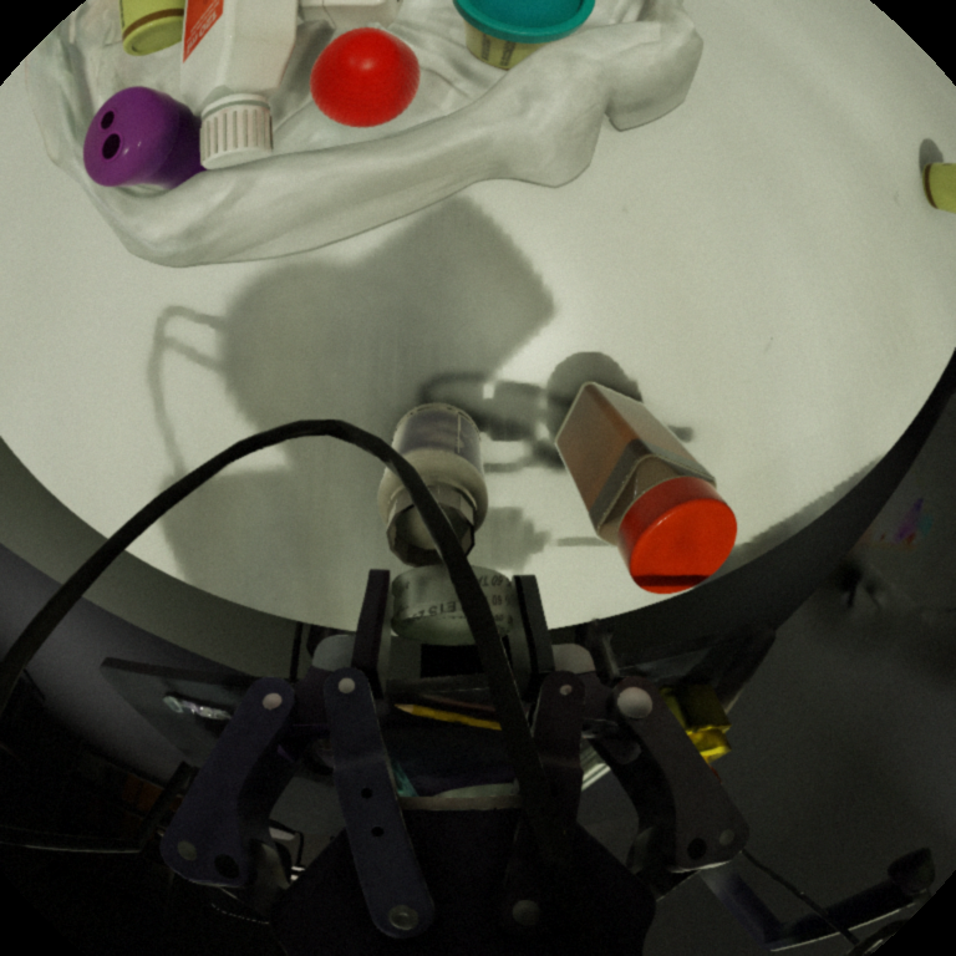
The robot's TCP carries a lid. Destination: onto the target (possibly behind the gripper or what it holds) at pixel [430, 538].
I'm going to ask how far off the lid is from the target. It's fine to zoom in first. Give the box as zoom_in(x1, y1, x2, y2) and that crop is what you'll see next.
zoom_in(340, 480, 550, 690)
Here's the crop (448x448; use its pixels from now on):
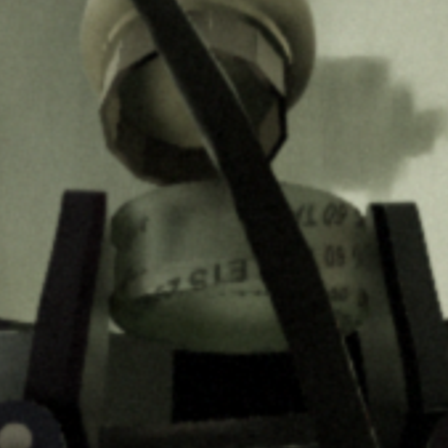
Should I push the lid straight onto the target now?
Not yet. Tilt the lid's rear end 23 degrees to the near side, pivoting on its leading end. Shift the lid 7.8 mm left. Then guide it straight on.
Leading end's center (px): [238, 231]
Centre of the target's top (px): [193, 125]
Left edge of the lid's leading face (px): [111, 228]
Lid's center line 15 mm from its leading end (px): [238, 324]
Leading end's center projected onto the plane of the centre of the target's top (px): [237, 127]
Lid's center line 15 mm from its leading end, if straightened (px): [239, 306]
